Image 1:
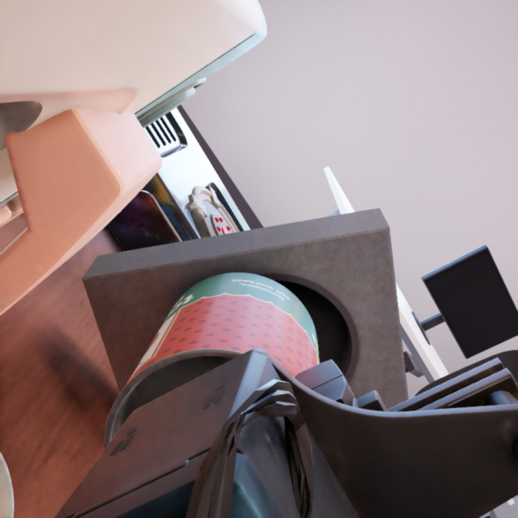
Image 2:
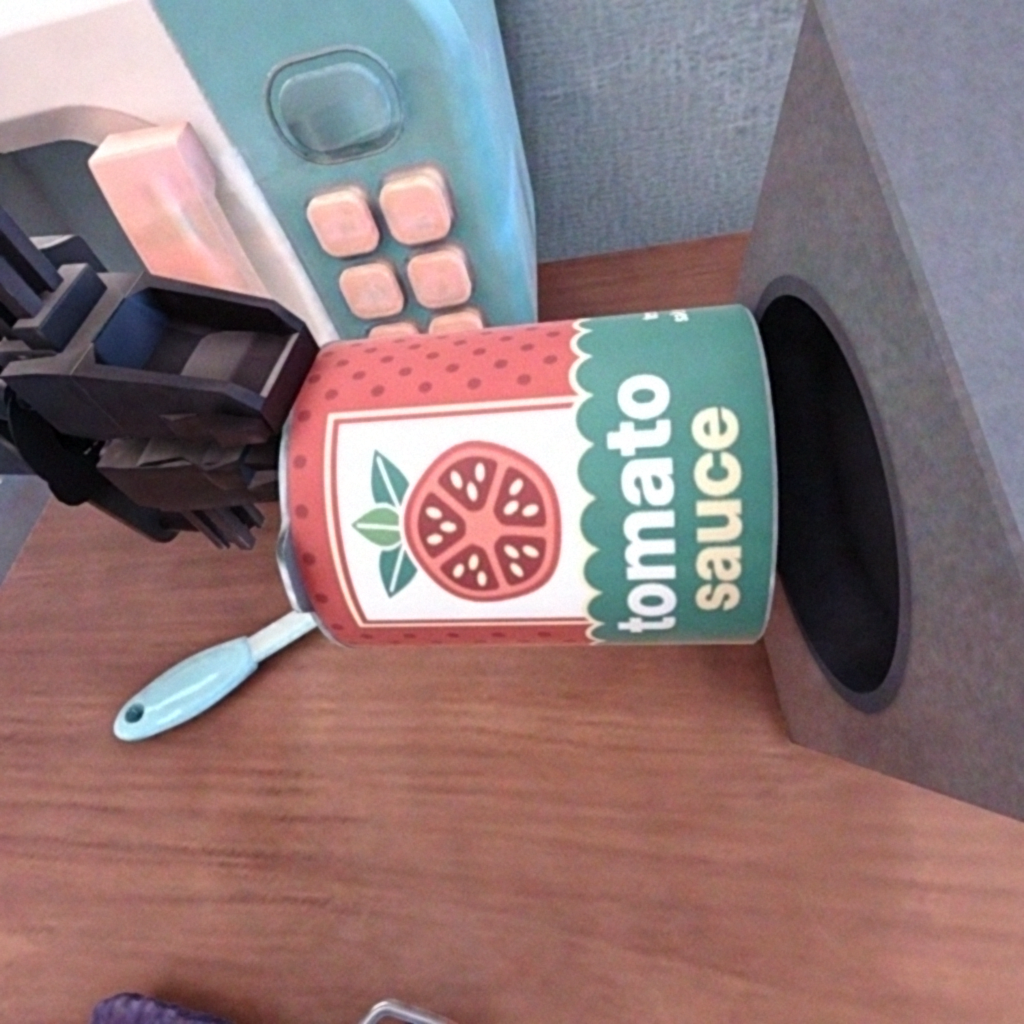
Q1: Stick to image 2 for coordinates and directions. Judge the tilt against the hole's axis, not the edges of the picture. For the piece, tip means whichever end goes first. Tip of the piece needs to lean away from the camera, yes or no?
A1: Yes

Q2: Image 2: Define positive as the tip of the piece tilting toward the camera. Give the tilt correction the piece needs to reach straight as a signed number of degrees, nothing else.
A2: -3

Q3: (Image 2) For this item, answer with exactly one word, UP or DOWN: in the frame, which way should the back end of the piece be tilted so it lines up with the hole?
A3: DOWN

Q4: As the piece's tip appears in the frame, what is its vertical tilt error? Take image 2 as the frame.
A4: Tip tilted down

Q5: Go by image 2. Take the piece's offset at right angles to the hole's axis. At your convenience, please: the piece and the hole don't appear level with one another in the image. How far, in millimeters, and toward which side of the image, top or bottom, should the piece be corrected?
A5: Toward the bottom, 5.6 mm

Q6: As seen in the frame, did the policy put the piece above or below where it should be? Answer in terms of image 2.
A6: Above

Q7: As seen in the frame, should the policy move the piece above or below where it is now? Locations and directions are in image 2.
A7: Below

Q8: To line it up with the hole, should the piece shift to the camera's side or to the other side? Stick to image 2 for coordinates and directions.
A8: the camera's side

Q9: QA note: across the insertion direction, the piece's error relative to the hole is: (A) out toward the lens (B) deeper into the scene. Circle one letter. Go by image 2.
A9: B
